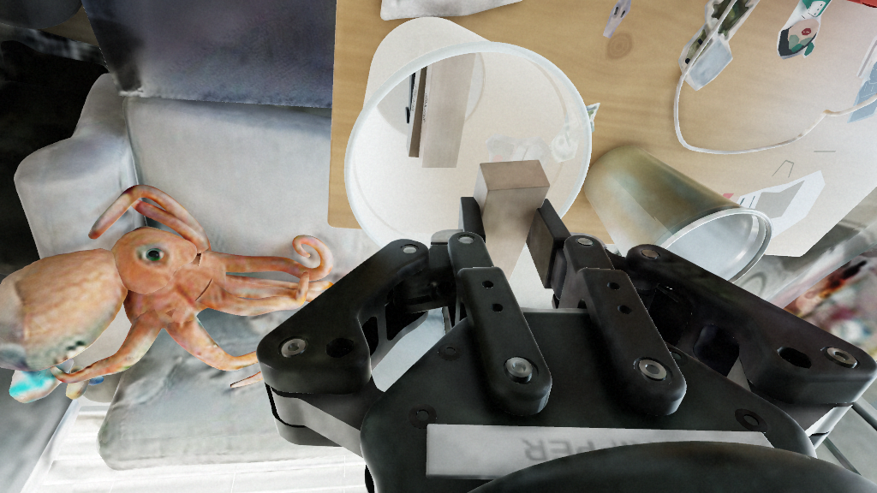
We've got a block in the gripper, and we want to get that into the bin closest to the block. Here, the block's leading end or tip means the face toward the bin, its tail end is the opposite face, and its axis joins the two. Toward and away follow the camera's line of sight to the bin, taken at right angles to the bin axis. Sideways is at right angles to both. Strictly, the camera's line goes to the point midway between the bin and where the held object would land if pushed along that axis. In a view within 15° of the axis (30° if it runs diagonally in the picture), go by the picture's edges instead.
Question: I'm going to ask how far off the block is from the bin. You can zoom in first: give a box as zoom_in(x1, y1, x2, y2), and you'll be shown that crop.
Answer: zoom_in(170, 0, 640, 470)
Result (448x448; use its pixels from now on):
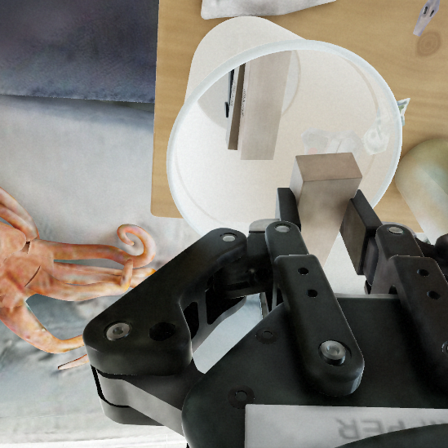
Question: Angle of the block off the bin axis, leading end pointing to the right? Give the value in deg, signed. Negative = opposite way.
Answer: 6.0
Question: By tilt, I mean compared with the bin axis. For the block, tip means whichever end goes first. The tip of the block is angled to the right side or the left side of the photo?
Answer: It is angled to the right side.
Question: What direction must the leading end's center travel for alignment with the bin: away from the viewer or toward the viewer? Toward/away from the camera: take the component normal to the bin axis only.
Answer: toward
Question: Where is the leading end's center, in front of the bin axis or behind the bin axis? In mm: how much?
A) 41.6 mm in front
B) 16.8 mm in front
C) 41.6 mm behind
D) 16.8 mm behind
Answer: D
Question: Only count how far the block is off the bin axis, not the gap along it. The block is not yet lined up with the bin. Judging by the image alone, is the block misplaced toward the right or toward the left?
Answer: Toward the right
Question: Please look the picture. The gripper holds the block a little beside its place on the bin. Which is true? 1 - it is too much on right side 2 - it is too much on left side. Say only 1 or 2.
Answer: 1
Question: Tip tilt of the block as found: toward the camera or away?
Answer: As found, the tip is tilted 12.6° toward the camera.
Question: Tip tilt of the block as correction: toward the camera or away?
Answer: As correction, the tip should be tilted 12.6° away from the camera.
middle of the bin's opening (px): (288, 172)
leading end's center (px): (307, 210)
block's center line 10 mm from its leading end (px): (312, 226)
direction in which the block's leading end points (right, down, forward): [-0.16, -0.81, 0.56]
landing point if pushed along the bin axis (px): (300, 196)
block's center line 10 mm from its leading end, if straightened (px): (313, 223)
